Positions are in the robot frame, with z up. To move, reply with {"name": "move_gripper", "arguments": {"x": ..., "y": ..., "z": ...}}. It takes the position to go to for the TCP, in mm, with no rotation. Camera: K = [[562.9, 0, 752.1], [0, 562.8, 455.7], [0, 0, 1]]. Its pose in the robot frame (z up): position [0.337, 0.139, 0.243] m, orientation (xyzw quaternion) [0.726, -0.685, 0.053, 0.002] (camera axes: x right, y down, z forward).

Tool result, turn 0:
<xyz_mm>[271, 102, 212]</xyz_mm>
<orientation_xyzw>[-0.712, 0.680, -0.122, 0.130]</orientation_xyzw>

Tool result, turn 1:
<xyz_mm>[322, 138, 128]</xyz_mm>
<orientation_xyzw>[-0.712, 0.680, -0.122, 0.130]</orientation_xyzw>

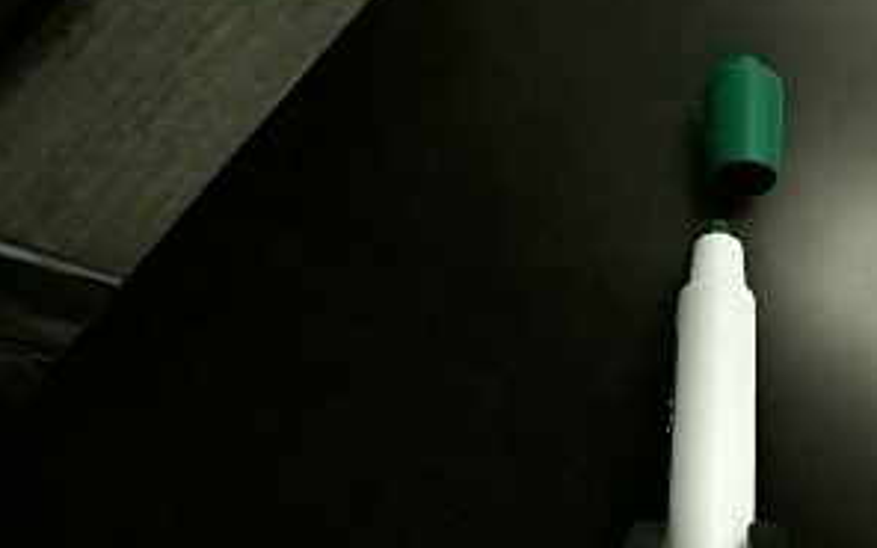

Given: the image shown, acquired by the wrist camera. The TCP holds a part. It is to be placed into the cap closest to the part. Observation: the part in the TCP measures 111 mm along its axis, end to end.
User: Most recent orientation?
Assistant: [-0.712, 0.680, -0.122, 0.130]
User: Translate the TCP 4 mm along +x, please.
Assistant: {"name": "move_gripper", "arguments": {"x": 326, "y": 138, "z": 128}}
